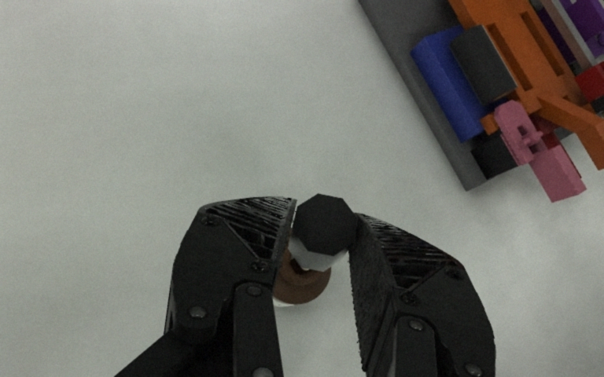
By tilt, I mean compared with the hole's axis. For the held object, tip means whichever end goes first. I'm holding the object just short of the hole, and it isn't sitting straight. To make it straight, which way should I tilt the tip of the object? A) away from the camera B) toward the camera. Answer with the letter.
B
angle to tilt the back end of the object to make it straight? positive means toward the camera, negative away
-9°
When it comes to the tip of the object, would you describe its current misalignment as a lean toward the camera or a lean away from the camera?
Away
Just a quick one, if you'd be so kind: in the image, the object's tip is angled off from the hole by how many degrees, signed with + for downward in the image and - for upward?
+10°
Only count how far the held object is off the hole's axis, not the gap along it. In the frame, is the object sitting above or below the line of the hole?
Below
